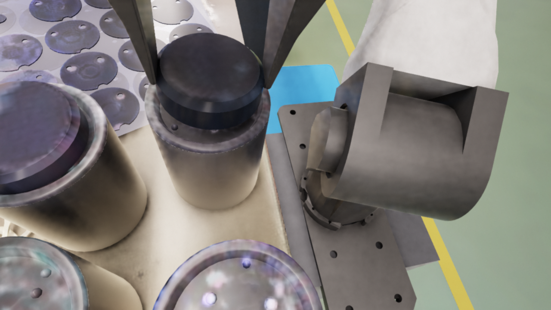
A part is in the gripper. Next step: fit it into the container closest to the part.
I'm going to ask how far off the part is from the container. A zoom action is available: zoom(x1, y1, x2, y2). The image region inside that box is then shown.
zoom(90, 10, 310, 230)
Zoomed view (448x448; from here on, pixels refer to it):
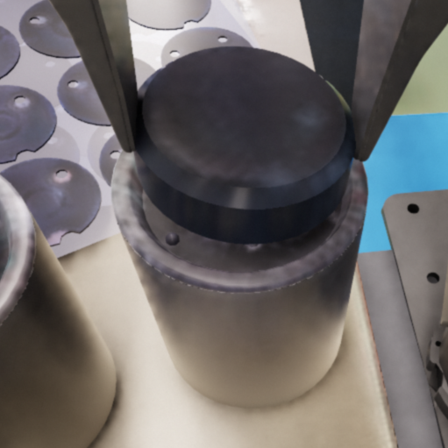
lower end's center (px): (246, 160)
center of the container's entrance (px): (243, 178)
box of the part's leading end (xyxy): [136, 88, 348, 244]
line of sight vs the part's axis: 43°
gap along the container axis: 0.47 cm
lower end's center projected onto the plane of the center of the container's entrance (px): (247, 171)

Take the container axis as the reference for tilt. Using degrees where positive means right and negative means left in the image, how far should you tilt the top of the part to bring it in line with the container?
-4°

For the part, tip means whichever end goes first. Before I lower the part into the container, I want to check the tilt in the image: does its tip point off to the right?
No

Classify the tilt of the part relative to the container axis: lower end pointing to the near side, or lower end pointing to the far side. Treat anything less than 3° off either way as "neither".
neither

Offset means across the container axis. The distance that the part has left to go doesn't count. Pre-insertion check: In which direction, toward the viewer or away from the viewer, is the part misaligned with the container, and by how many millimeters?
Away from the viewer, 2.7 mm

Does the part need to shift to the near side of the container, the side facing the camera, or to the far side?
near
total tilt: 4°
